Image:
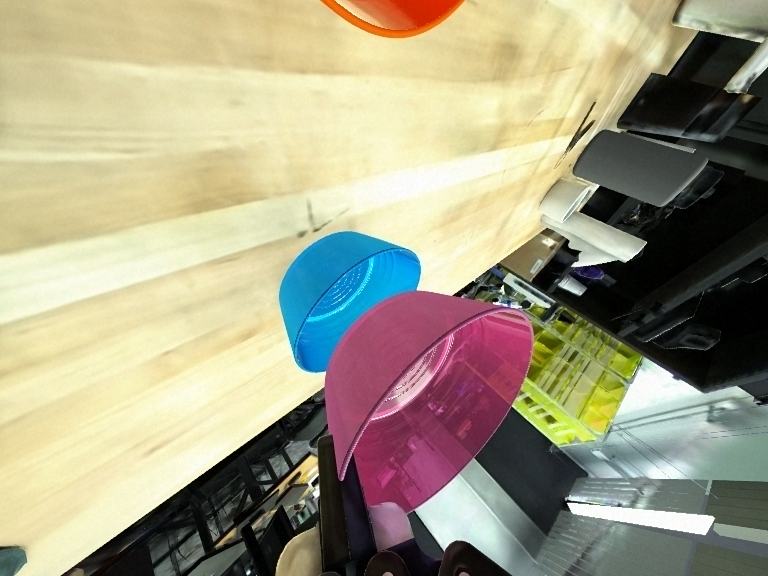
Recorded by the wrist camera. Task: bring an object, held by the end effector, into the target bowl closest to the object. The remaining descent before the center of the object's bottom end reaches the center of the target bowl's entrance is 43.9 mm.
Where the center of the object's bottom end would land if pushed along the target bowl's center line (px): [354, 313]
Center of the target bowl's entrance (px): [366, 315]
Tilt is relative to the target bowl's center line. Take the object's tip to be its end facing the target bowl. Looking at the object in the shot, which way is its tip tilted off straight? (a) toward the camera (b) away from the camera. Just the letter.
b
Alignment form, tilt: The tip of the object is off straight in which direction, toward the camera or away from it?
The tip is off straight by 22° away from the camera.
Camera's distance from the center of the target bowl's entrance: 18.8 cm
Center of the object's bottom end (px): [396, 358]
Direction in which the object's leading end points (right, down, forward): [-0.53, -0.38, 0.76]
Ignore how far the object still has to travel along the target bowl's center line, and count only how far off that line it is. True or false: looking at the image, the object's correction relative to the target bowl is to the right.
True
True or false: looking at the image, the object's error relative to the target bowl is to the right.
False
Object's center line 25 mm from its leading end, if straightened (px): [426, 390]
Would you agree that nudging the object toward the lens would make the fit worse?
Yes
